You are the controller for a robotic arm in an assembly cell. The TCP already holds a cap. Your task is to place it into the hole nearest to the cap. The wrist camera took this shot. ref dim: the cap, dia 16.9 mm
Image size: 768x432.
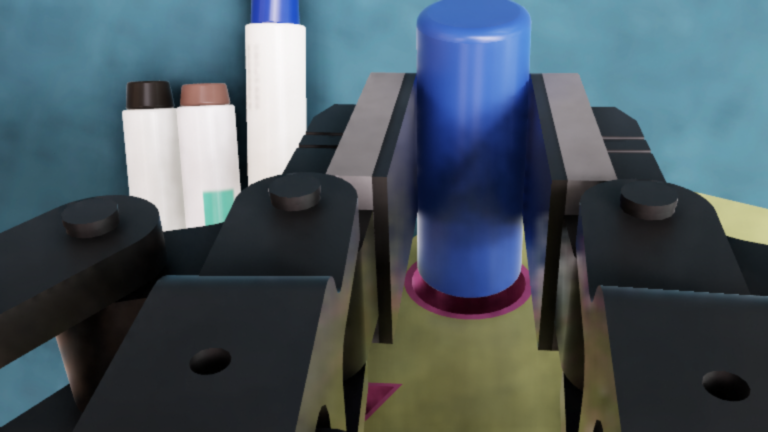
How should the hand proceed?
Swing the cap's back end 5.1° to the far side, pivoting on its leading end. Then slide it straight in.

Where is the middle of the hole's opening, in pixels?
[468, 280]

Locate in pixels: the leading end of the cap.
[468, 265]

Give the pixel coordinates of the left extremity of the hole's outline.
[411, 279]

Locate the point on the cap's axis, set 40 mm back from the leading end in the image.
[473, 31]

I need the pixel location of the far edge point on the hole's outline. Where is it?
[468, 251]
